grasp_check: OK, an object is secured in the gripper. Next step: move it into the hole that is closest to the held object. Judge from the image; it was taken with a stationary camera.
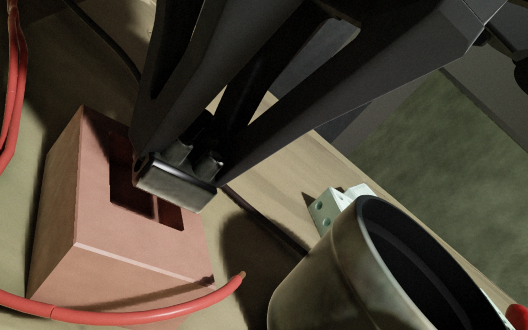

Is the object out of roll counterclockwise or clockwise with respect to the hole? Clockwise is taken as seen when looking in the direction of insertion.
clockwise
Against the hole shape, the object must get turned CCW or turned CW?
CCW
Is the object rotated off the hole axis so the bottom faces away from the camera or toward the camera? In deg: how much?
1° away
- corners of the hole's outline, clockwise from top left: [108, 129], [172, 159], [184, 232], [109, 204]
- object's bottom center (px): [163, 166]
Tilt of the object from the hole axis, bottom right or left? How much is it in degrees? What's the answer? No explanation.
0°
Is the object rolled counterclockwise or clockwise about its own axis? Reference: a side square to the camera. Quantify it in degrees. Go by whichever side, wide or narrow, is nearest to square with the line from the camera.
24° counterclockwise
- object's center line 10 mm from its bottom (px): [183, 142]
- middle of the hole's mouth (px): [145, 179]
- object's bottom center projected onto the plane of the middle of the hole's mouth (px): [149, 183]
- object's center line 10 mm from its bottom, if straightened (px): [183, 142]
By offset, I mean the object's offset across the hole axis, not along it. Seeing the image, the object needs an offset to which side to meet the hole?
The left
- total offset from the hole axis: 2 mm
